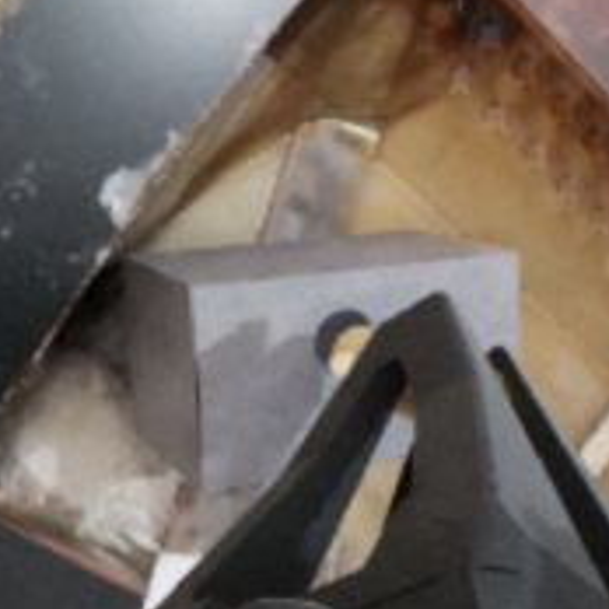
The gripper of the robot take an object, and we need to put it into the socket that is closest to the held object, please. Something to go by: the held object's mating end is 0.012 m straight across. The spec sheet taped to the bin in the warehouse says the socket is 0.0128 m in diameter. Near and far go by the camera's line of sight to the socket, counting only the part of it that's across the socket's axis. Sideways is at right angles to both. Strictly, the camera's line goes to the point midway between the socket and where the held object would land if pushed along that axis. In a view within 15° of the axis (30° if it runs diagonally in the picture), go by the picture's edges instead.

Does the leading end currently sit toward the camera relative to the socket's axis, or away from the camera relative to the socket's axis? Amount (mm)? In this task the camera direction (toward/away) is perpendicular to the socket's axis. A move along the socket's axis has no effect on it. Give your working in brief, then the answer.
Leading end at (357, 356), socket at (345, 342)
Gap along the axis ≈ 13.7 mm
Pushed straight in, it lands at (324, 342)
Its miss has a component of 19.9 px toward the camera
Scale that way ≈ 4.71 px/mm
Offset = 19.9 / 4.71 = 4.2 mm
Answer: 4.2 mm toward

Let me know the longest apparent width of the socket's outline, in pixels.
68

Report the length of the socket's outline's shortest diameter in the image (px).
60

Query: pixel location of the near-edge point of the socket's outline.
(317, 330)

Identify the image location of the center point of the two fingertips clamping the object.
(445, 339)

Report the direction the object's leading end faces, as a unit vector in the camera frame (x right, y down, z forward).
[-0.50, -0.12, 0.86]

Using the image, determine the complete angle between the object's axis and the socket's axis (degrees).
1
